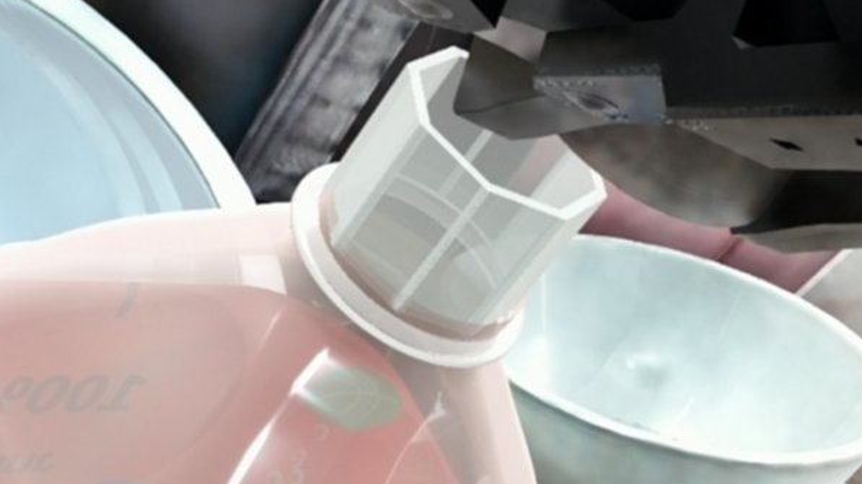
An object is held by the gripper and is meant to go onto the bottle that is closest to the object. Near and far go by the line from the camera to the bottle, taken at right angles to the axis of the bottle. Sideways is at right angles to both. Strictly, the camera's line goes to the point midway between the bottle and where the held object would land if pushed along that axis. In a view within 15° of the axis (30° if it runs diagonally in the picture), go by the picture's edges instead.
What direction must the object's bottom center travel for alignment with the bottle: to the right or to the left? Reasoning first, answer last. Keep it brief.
Bottom at x=648, y=128, bottle at x=509, y=129
Gap along the axis ≈ 7.0 mm
Pushed straight on, it lands at x=612, y=171
Its miss has a component of 106.3 px to the right
Scale that way ≈ 8.73 px/mm
Offset = 106.3 / 8.73 = 12.2 mm
Answer: left
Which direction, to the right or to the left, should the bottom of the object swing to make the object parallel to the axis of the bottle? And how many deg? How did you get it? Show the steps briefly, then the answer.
Bottom at x=648, y=128
10 mm back along its center line: x=697, y=60
If it were straight, that would be at x=703, y=63
The difference has a component of 6.5 px to the left
At about 9.06 px/mm, that's 6.5 / 9.06 = 0.7 mm
Its rear end leans asin(0.7 / 10) = 4° that way, so its bottom points to the right
Answer: 4 deg left
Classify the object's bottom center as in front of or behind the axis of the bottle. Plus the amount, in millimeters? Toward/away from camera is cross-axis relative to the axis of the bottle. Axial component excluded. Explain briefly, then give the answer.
Bottom at x=648, y=128, bottle at x=509, y=129
Gap along the axis ≈ 7.0 mm
Pushed straight on, it lands at x=612, y=171
Its miss has a component of 33.2 px away from the viewer
Scale that way ≈ 4.08 px/mm
Offset = 33.2 / 4.08 = 8.1 mm
Answer: 8.1 mm behind
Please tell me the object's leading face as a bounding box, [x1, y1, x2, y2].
[525, 33, 768, 229]
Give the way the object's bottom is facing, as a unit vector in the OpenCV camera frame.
[-0.43, 0.62, 0.66]
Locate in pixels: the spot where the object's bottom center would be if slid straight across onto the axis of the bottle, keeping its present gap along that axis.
x=544, y=84
